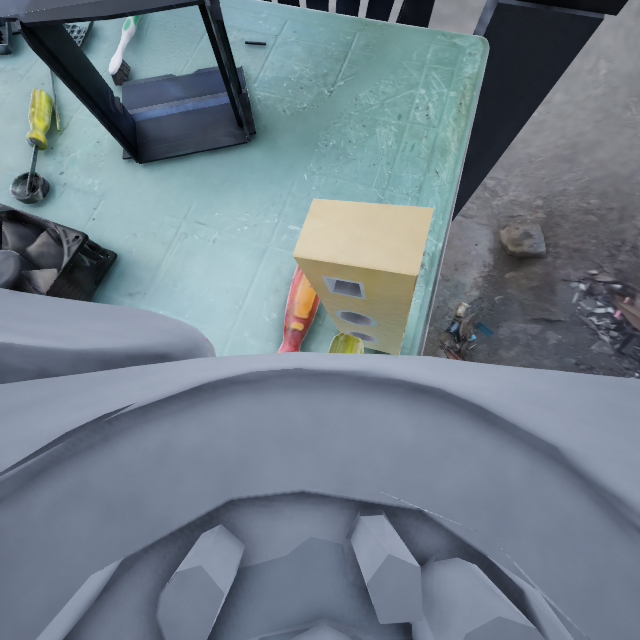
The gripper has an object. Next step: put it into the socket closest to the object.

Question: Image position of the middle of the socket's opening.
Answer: [355, 318]
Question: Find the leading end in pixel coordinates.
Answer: [350, 337]
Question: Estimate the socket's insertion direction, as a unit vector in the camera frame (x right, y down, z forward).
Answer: [0.29, -0.93, 0.24]
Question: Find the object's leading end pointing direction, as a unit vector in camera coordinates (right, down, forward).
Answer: [0.31, -0.91, 0.28]
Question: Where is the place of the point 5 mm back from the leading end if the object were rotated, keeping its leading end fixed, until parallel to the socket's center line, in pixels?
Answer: [347, 345]
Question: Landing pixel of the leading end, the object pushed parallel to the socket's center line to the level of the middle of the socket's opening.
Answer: [356, 314]
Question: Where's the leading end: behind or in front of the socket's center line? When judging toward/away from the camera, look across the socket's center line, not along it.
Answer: in front
